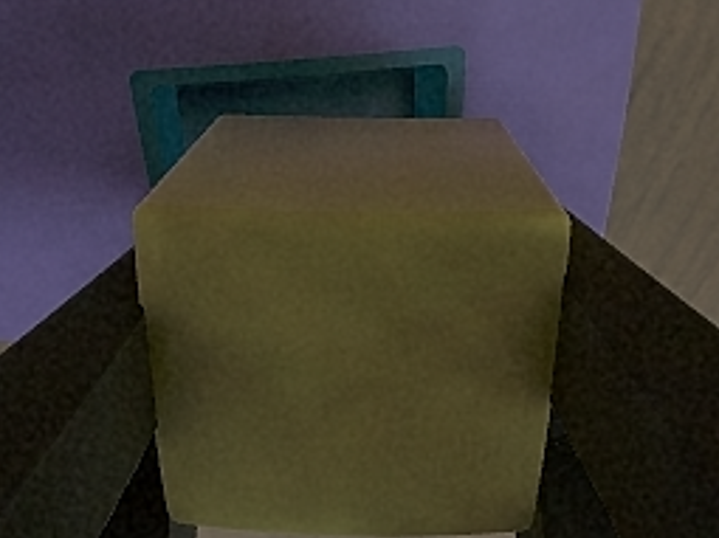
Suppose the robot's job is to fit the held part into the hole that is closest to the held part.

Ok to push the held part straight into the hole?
Not yet. Tilt the held part's back end 6.6° right and 19.2° farther from the camera, pivoting on its leading end. Roll it 3.0° counterclockwise, as seen from its back end. Shift the held part 0.0040 m left. Then push it straight in.

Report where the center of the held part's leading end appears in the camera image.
(358,247)

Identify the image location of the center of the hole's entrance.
(308,196)

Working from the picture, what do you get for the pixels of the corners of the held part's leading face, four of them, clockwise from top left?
(217,111), (502,115), (487,359), (228,355)

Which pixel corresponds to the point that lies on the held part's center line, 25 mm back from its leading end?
(349,399)

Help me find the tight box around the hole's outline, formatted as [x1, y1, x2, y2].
[148, 62, 447, 300]

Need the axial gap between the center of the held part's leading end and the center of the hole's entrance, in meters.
0.0083 m

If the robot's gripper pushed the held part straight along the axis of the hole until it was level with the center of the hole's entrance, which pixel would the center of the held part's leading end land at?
(347,194)

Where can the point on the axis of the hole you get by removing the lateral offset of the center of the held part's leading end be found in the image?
(315,249)
